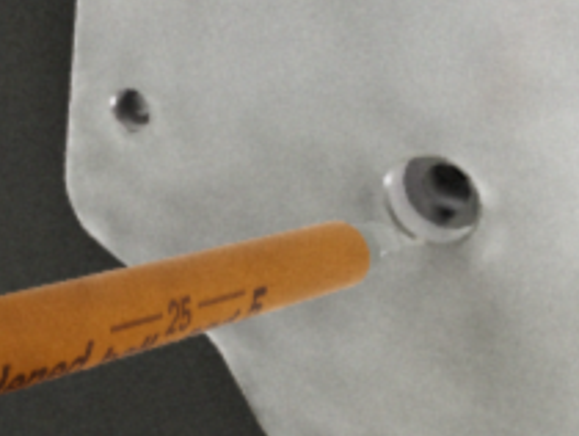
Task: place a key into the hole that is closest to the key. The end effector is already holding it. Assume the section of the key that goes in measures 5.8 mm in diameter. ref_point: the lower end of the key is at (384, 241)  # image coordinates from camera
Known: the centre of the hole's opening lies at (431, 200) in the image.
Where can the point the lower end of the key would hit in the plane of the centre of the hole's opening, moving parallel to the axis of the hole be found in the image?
(431, 199)

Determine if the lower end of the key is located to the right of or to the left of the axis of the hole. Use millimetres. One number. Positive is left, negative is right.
0

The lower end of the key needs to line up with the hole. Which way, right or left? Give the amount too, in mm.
0 mm

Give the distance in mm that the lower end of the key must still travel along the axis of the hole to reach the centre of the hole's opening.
19 mm

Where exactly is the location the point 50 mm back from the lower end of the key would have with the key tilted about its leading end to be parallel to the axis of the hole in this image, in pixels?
(203, 404)

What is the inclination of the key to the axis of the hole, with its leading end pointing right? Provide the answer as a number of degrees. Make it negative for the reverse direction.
+7.5

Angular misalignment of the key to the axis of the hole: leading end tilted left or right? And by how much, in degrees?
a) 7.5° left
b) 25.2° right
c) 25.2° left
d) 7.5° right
d

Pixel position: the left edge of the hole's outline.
(387, 191)

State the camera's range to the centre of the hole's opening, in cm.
19.4 cm

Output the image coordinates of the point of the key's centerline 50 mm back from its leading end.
(147, 305)

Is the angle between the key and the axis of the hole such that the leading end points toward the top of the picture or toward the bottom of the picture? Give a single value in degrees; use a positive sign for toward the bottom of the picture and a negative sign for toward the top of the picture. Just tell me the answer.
+8.6
